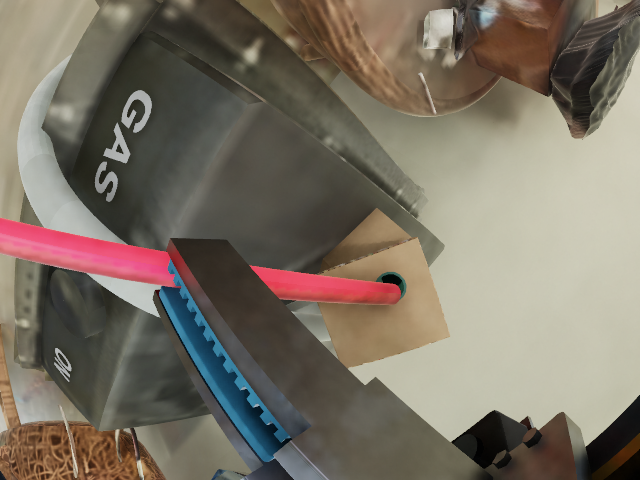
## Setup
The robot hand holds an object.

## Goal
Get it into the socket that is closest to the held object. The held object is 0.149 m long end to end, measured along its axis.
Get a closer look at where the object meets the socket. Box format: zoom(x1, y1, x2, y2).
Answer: zoom(340, 220, 460, 340)
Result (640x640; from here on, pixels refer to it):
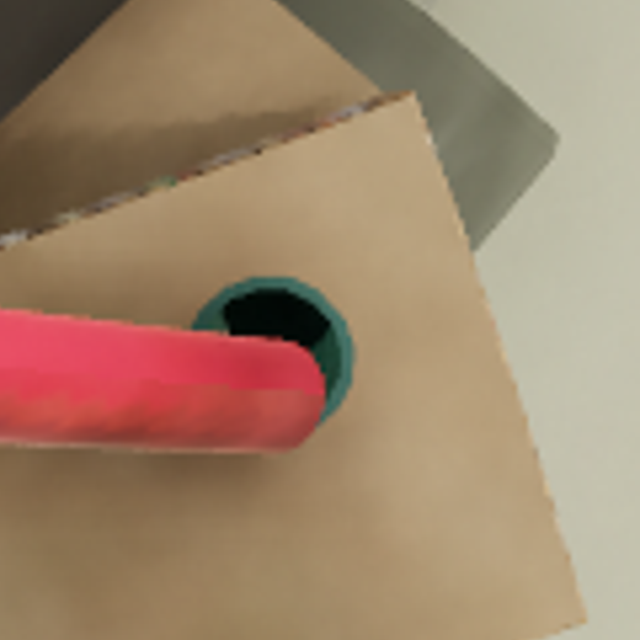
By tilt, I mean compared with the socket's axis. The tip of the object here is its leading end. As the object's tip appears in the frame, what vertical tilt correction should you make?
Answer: Tip tilted up
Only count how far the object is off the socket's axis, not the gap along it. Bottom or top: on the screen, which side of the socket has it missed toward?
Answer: bottom
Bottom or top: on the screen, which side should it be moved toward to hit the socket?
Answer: top
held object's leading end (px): [276, 397]
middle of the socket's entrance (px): [269, 359]
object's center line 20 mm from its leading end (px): [132, 386]
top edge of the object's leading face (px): [283, 339]
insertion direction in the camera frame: [0.26, 0.00, 0.97]
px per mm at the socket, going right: 11.2
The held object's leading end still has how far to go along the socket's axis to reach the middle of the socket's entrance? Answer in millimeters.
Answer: Unclear from nearly end-on: probably 1 to 16 mm. A side view would help.
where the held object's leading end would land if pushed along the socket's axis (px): [277, 388]
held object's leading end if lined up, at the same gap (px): [268, 367]
